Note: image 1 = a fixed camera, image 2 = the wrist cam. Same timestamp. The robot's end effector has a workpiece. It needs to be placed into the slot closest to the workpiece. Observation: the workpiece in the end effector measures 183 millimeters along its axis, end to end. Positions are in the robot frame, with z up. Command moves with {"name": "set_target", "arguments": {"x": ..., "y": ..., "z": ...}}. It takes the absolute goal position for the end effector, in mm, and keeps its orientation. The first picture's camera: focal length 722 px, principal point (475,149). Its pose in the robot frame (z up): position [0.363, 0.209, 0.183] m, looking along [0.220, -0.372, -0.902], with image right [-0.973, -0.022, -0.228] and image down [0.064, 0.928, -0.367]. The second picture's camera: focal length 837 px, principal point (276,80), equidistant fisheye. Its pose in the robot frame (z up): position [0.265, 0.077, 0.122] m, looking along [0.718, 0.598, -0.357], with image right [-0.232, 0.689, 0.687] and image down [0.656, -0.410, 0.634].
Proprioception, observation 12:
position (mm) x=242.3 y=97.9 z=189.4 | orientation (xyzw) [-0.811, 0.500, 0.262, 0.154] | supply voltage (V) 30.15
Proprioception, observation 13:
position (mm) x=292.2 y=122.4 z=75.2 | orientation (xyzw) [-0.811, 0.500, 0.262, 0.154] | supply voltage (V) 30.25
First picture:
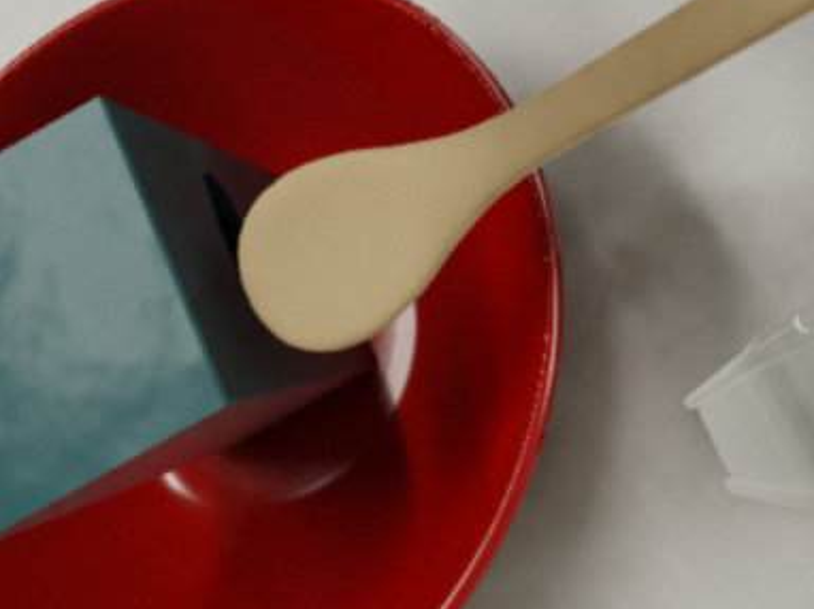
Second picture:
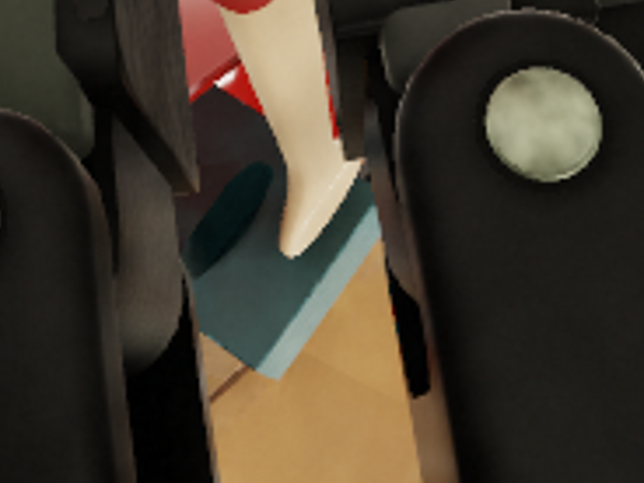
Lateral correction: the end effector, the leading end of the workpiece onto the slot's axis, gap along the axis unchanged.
{"name": "set_target", "arguments": {"x": 300.3, "y": 107.0, "z": 57.7}}
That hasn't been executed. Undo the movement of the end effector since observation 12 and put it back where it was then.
{"name": "set_target", "arguments": {"x": 242.3, "y": 97.9, "z": 189.4}}
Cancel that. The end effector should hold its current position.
{"name": "set_target", "arguments": {"x": 292.2, "y": 122.4, "z": 75.2}}
